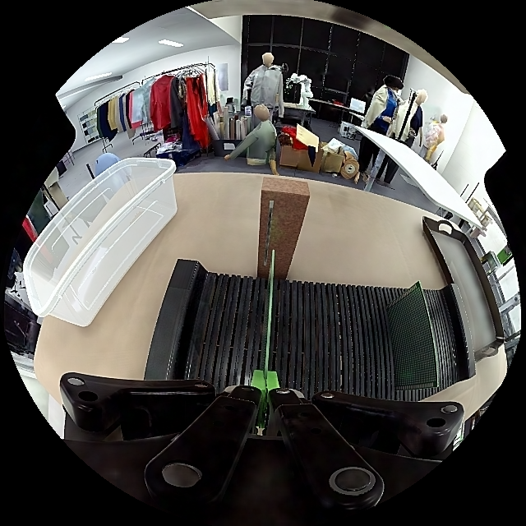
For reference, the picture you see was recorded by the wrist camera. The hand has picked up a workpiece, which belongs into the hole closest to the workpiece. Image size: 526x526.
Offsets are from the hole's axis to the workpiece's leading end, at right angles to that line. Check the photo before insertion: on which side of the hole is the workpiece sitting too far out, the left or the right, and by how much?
The right, 4.7 mm
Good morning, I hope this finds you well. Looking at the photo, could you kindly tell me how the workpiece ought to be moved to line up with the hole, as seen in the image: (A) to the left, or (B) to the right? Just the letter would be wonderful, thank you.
A
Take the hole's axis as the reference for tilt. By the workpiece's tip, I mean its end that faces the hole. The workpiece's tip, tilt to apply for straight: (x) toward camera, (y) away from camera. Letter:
x
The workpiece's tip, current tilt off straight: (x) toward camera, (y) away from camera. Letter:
y
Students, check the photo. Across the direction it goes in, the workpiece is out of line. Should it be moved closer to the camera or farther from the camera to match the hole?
Closer
